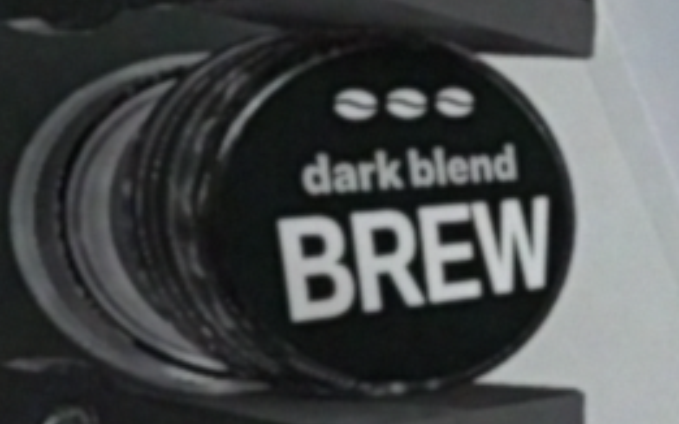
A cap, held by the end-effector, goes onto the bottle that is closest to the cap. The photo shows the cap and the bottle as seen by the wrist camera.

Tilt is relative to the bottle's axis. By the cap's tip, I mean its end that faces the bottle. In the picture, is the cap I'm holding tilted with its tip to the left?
Yes
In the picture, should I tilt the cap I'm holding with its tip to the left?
No
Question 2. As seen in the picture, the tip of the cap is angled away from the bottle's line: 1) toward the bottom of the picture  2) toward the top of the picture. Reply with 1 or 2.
2
